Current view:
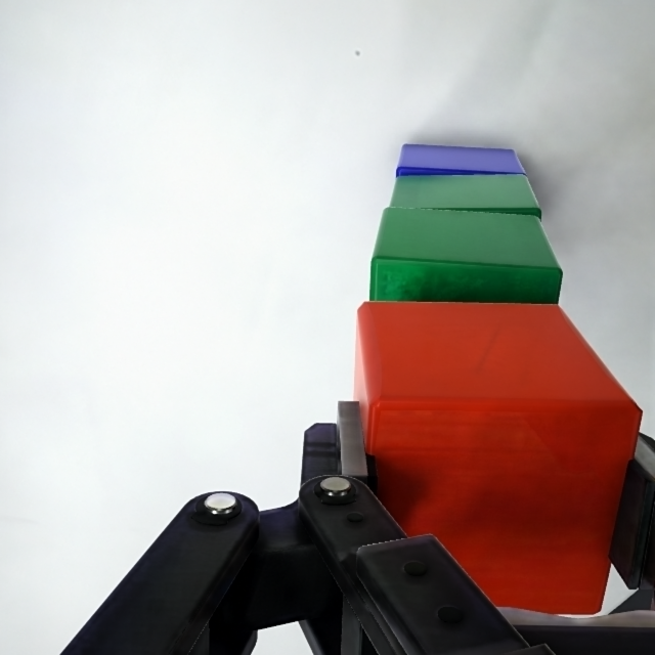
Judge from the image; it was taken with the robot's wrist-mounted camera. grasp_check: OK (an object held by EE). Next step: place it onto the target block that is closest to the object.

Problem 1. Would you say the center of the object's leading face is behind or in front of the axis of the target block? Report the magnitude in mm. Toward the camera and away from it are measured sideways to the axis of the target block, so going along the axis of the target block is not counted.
Behind, 4 mm
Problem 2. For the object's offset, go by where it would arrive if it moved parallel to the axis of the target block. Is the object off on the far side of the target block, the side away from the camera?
Yes
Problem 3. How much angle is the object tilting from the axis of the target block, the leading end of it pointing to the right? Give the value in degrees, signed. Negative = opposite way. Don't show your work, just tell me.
-8
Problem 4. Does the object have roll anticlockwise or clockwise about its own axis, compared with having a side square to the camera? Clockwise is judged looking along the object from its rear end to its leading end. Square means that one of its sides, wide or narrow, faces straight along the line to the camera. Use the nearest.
Clockwise
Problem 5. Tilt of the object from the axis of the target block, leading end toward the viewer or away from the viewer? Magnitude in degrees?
Away, 1°
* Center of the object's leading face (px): (451, 392)
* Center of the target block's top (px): (457, 350)
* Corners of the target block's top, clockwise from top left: (371, 257), (565, 269), (537, 436), (363, 421)
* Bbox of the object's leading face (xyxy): [350, 298, 563, 475]
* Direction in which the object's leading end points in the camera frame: [-0.01, -0.39, 0.92]
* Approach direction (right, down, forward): [0.13, -0.41, 0.90]
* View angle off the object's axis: 30°
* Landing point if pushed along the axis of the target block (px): (450, 363)
